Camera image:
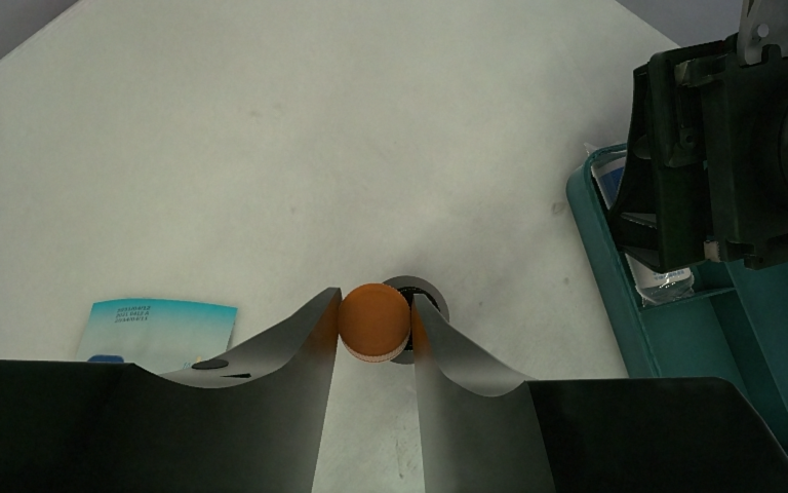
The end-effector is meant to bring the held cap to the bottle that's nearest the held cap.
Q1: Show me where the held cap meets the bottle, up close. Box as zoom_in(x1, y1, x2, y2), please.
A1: zoom_in(280, 230, 480, 430)
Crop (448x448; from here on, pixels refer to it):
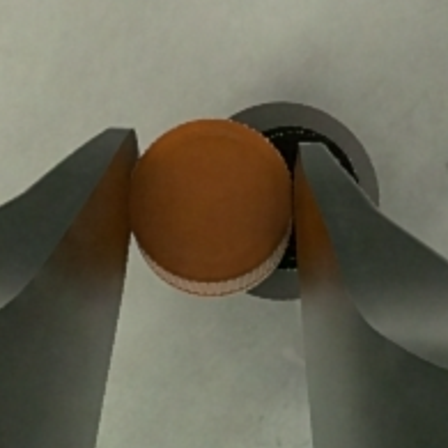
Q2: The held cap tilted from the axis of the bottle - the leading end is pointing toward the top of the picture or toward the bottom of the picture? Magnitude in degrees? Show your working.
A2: Leading end at [213, 217]
10 mm back along its center line: [211, 204]
If it were straight, that would be at [213, 217]
The difference has a component of 12.3 px toward the top of the picture
At about 5.86 px/mm, that's 12.3 / 5.86 = 2.1 mm
Its rear end leans asin(2.1 / 10) = 12° that way, so its leading end points toward the bottom of the picture
=> Down, 12 degrees
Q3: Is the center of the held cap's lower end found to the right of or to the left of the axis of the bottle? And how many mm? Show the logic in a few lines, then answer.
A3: Leading end at [213, 217], bottle at [297, 194]
Gap along the axis ≈ 3.0 mm
Pushed straight on, it lands at [213, 217]
Its miss has a component of 83.7 px to the left
Scale that way ≈ 5.27 px/mm
Offset = 83.7 / 5.27 = 15.9 mm
=> Left, 15.9 mm
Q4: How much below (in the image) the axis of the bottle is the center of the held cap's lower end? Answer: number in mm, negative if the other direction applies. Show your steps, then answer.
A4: Leading end at [213, 217], bottle at [297, 194]
Gap along the axis ≈ 3.0 mm
Pushed straight on, it lands at [213, 217]
Its miss has a component of 23.1 px toward the bottom of the picture
Scale that way ≈ 5.38 px/mm
Offset = 23.1 / 5.38 = 4.3 mm
=> 4.3
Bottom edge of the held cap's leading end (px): [212, 298]
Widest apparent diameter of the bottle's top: 128 px
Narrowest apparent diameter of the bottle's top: 124 px
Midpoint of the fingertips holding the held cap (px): [212, 123]
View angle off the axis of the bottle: 6 degrees
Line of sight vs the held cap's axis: 12 degrees
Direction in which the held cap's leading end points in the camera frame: [-0.01, 0.41, 0.91]
